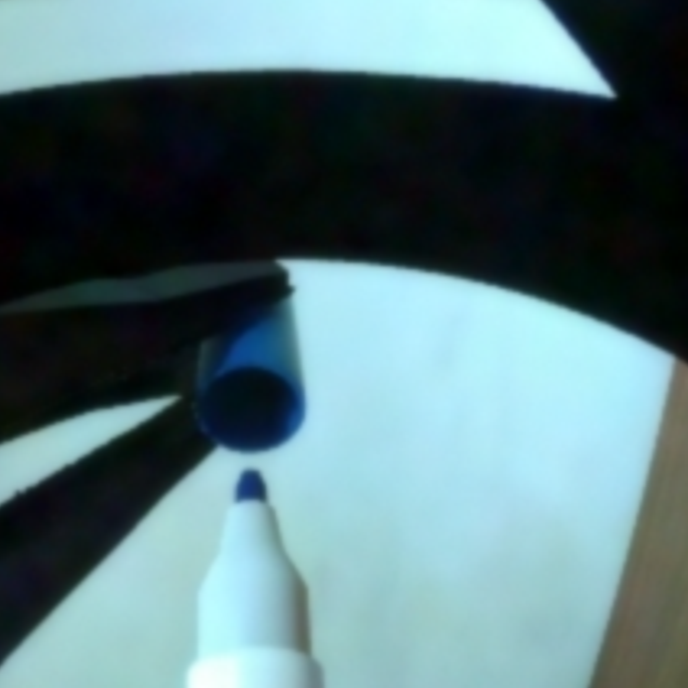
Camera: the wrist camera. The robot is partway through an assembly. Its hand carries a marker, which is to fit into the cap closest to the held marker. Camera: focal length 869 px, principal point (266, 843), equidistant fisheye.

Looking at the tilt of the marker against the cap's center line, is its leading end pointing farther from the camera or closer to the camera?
closer
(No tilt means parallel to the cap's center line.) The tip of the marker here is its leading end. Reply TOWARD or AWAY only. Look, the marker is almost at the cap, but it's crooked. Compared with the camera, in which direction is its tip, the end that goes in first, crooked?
TOWARD
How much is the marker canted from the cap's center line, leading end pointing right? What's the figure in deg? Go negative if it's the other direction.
-1
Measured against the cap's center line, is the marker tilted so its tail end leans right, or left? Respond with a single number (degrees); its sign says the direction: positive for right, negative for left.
1
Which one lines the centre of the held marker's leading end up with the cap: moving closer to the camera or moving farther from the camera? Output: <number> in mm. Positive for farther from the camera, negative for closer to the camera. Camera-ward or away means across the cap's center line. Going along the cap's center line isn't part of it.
-0.6
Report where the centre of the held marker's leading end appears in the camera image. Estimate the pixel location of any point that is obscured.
(250, 469)
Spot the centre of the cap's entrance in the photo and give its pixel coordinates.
(250, 409)
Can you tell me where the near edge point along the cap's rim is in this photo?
(250, 366)
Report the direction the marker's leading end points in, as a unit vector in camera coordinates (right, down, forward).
[-0.03, -0.99, 0.16]
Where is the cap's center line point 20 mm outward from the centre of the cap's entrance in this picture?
(249, 490)
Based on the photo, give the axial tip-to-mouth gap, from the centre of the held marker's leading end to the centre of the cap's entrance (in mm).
14.5 mm
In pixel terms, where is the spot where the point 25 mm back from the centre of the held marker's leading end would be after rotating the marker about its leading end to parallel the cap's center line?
(249, 602)
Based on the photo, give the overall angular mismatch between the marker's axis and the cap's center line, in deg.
22°
